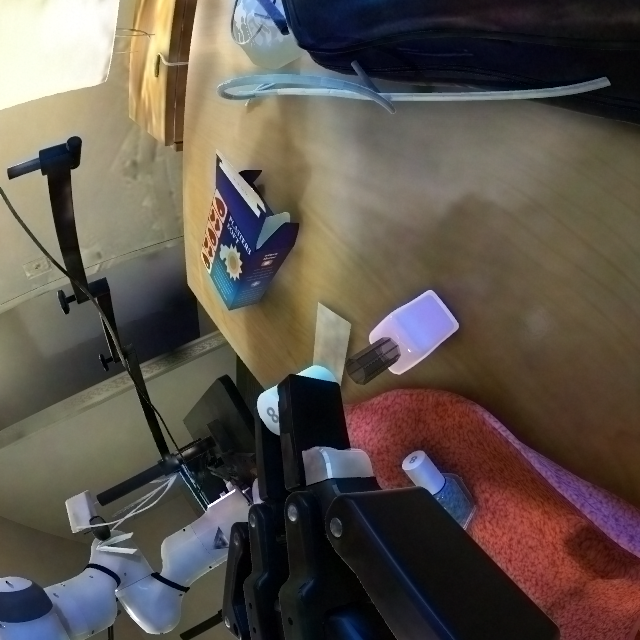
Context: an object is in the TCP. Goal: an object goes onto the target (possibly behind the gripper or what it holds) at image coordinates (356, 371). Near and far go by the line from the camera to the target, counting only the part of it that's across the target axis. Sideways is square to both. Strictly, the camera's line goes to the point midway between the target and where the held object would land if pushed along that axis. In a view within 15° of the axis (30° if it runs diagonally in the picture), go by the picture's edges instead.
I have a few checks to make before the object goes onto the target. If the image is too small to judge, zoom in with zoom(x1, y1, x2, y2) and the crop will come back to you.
zoom(240, 320, 410, 490)
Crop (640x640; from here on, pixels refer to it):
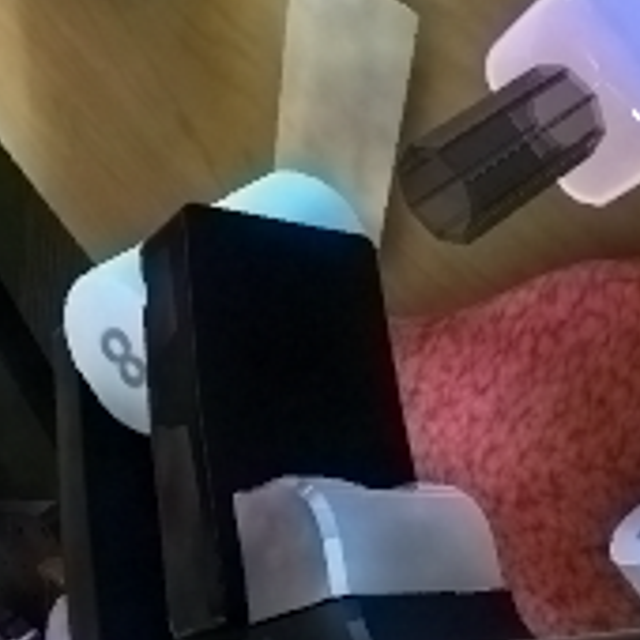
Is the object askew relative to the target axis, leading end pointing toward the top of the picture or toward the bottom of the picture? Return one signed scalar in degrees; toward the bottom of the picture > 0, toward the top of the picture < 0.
0
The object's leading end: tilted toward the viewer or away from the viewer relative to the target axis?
away
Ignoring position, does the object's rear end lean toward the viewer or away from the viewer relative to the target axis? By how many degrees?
15 degrees toward
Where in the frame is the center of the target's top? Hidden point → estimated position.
(438, 195)
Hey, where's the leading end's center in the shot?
(305, 248)
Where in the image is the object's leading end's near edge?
(356, 214)
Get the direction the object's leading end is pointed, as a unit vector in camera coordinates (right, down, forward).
[0.61, -0.23, 0.76]
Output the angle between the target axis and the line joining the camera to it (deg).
54
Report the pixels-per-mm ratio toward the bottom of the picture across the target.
8.6
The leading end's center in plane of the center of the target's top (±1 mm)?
no
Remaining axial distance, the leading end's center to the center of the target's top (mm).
18.5 mm
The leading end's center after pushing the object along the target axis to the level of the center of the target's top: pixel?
(423, 172)
